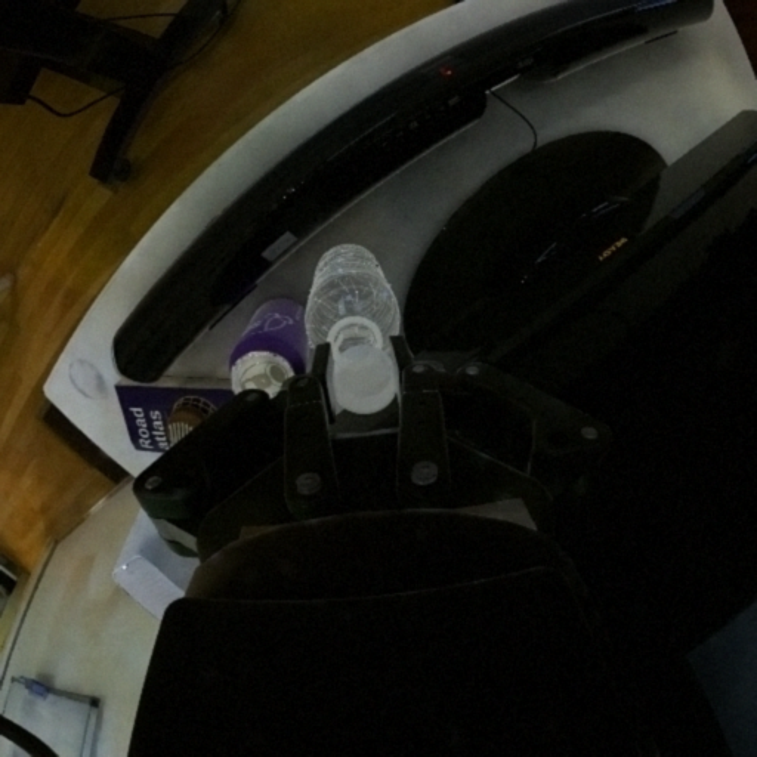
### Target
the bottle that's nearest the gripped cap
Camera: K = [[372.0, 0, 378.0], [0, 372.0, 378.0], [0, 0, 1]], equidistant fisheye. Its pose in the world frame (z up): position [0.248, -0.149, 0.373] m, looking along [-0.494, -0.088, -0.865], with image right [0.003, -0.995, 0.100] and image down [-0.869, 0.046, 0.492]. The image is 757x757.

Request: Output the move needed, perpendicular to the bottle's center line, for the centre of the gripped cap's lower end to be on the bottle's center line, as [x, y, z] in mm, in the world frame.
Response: [-3.6, 2.2, 0.0]
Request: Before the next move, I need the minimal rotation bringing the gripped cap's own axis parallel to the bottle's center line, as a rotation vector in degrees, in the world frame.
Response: [2, -2, 0]
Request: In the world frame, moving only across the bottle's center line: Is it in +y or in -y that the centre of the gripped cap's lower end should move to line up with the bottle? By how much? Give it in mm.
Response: +y, 2.2 mm
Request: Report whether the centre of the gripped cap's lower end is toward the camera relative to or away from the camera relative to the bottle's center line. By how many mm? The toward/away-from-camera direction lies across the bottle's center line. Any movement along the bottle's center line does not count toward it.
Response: Toward, 3.4 mm
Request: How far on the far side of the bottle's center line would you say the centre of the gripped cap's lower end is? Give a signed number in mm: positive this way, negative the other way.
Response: -3.4
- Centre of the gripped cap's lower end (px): [363, 373]
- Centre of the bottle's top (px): [356, 352]
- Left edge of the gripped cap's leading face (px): [332, 376]
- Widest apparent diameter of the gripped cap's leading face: 63 px
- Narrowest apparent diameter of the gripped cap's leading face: 56 px
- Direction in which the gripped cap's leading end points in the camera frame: [-0.06, -0.46, 0.89]
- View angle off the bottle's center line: 25.7 deg
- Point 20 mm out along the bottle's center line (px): [358, 370]
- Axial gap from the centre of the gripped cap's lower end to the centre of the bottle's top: 30.4 mm
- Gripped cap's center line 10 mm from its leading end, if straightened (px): [365, 384]
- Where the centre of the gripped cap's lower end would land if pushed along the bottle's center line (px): [360, 346]
